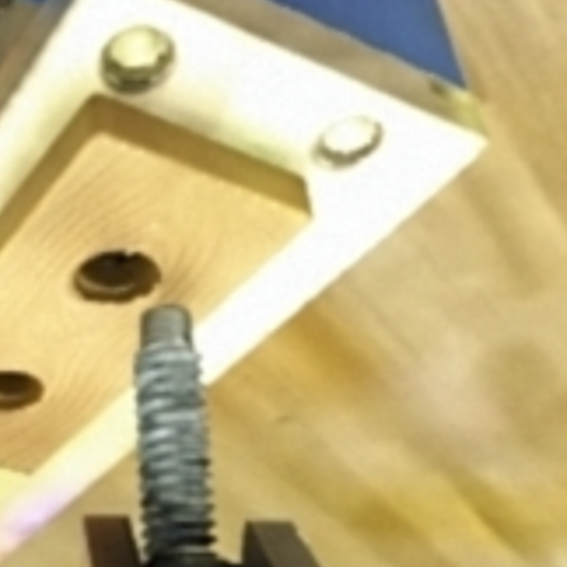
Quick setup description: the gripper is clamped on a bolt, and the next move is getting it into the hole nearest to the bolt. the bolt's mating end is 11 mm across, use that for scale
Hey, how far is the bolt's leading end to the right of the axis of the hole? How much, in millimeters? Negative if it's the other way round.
+7.1

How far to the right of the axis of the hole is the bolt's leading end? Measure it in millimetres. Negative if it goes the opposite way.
+7.1

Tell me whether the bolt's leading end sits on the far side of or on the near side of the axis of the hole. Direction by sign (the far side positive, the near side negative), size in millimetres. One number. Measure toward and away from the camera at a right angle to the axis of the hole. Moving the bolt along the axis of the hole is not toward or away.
+4.4

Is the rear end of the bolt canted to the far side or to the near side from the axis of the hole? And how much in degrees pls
14° to the far side

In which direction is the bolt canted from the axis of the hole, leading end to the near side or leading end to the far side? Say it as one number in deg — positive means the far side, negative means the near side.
-14
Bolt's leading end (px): (165, 313)
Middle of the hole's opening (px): (116, 278)
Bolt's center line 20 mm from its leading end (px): (172, 432)
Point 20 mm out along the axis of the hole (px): (126, 382)
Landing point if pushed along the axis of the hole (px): (162, 290)
